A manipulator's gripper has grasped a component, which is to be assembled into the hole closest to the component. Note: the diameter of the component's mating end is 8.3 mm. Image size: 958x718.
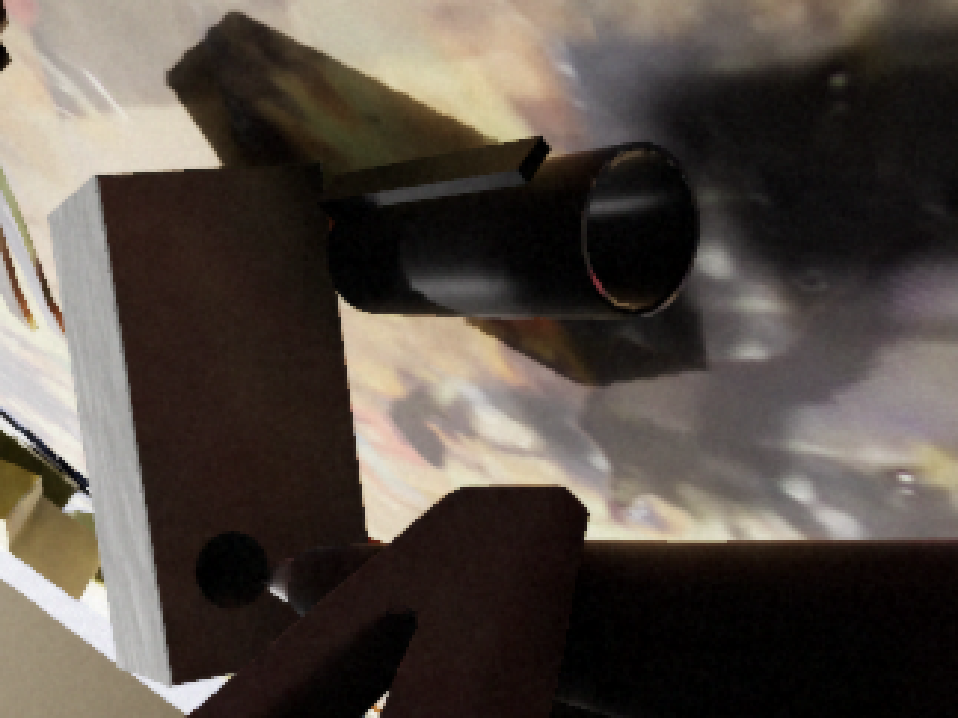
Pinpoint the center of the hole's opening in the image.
(232, 570)

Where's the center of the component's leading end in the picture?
(262, 575)

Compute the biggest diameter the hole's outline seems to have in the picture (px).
78

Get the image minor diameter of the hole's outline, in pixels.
72

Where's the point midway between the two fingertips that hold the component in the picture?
(577, 546)

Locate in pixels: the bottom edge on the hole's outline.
(228, 610)

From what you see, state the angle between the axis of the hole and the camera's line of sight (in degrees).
21.3

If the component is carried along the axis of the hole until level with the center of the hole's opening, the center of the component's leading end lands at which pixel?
(255, 574)

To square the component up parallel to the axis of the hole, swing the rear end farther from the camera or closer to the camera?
Closer

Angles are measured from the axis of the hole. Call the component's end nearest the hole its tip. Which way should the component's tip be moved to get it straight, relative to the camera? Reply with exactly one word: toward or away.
away

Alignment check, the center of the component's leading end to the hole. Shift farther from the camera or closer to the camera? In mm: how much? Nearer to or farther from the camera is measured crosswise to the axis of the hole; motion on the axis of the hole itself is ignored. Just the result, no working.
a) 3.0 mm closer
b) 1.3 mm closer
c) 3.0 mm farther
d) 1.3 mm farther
a

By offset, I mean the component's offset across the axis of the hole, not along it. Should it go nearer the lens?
Yes
